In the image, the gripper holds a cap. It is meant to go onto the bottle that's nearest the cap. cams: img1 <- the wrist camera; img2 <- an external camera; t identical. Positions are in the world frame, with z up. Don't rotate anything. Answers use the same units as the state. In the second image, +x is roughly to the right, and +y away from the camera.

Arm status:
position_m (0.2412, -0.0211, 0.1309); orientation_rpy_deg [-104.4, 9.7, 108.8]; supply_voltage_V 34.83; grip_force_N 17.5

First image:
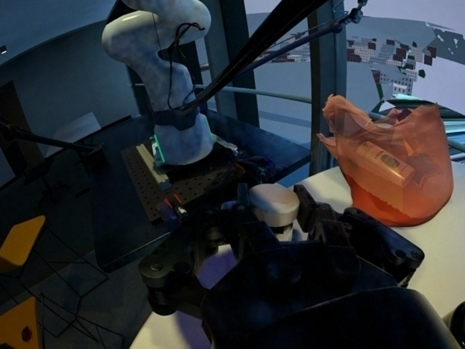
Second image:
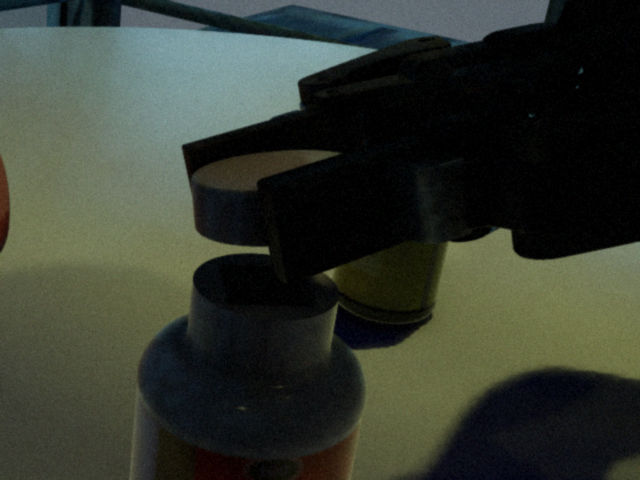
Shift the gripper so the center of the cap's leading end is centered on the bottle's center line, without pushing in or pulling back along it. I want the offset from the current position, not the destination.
(-0.0016, -0.0002, 0.0000)

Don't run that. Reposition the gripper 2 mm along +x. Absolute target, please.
(0.2432, -0.0211, 0.1309)
